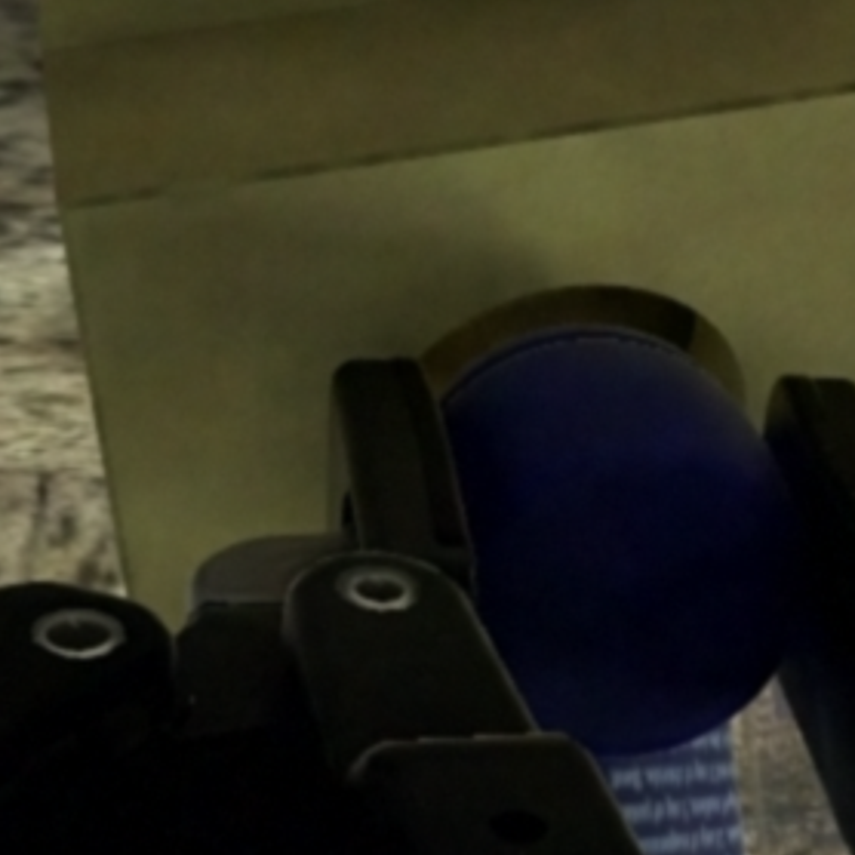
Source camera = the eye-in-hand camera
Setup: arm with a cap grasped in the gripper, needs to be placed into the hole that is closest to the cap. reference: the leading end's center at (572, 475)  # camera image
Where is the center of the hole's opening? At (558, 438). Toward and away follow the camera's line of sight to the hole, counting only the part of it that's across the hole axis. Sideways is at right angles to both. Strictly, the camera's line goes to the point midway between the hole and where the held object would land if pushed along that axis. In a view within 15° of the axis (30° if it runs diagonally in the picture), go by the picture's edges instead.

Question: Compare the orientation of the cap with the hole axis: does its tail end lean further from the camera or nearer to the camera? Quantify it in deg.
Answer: 18° nearer
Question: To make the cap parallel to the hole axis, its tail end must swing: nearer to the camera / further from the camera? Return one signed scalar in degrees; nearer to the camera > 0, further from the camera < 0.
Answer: -18
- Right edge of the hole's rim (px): (741, 369)
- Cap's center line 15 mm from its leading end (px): (605, 556)
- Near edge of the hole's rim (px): (505, 301)
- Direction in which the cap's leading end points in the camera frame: [-0.02, -0.31, 0.95]
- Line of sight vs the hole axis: 45°
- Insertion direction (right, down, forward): [-0.13, -0.57, 0.81]
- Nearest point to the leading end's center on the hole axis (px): (573, 476)
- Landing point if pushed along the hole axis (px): (557, 437)
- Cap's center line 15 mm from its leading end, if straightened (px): (621, 600)
